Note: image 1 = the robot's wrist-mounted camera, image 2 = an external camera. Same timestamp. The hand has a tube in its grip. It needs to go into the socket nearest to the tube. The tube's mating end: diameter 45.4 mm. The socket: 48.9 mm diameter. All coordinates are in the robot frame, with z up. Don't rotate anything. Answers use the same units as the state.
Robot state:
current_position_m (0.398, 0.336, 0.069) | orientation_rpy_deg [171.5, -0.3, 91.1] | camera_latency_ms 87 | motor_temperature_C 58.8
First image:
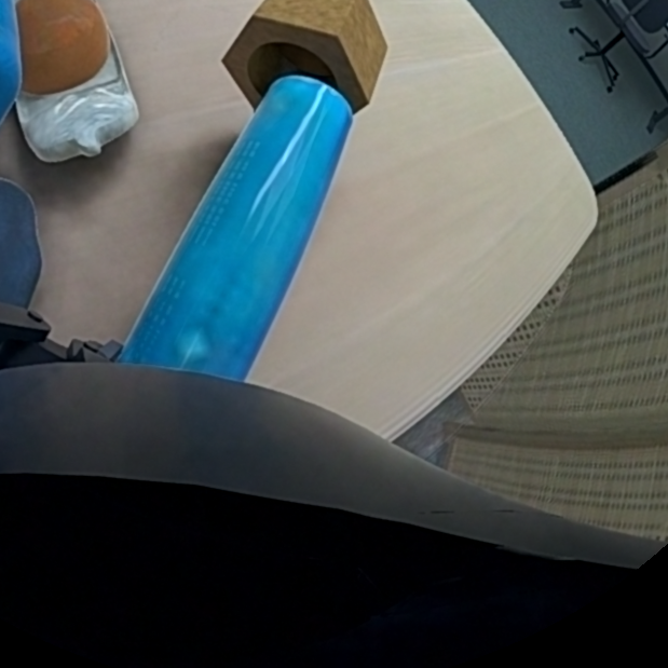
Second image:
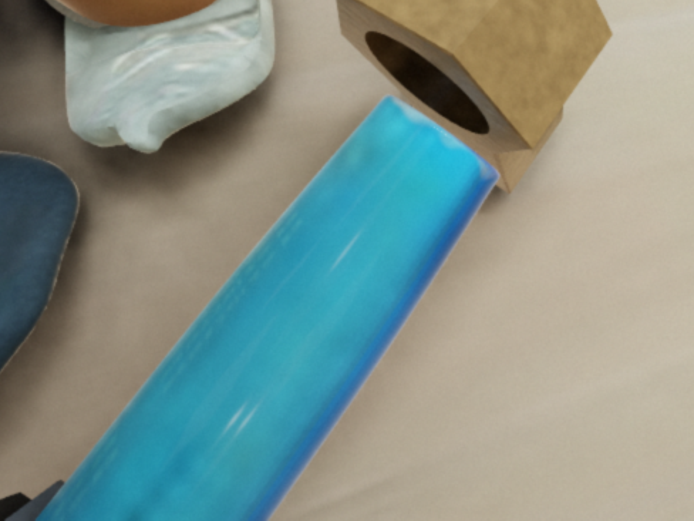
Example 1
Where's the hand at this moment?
(0.398, 0.336, 0.069)
